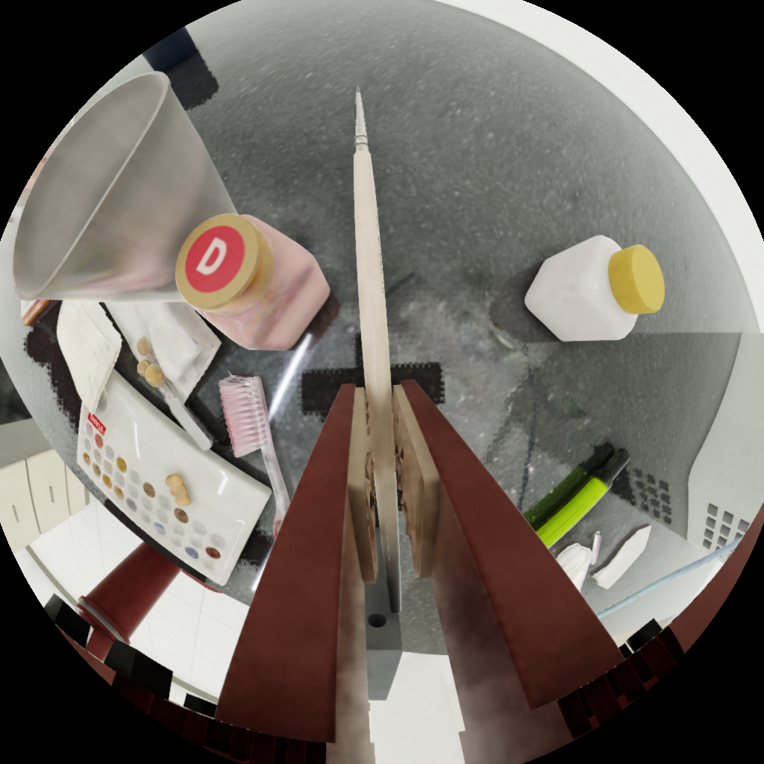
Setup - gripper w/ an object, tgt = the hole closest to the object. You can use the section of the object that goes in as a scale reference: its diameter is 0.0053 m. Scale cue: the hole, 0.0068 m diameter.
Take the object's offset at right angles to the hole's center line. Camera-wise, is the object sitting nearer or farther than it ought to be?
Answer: farther
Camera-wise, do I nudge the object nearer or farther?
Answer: nearer
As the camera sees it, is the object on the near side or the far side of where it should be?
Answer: the far side
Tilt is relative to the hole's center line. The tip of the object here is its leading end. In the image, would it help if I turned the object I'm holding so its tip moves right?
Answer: No
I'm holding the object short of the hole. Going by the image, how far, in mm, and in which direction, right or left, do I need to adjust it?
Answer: 6 mm, left
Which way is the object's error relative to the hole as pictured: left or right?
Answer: Right
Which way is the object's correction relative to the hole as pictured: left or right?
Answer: Left
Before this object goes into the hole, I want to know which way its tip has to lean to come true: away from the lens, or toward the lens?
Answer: Toward the lens
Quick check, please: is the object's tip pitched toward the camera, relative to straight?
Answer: No
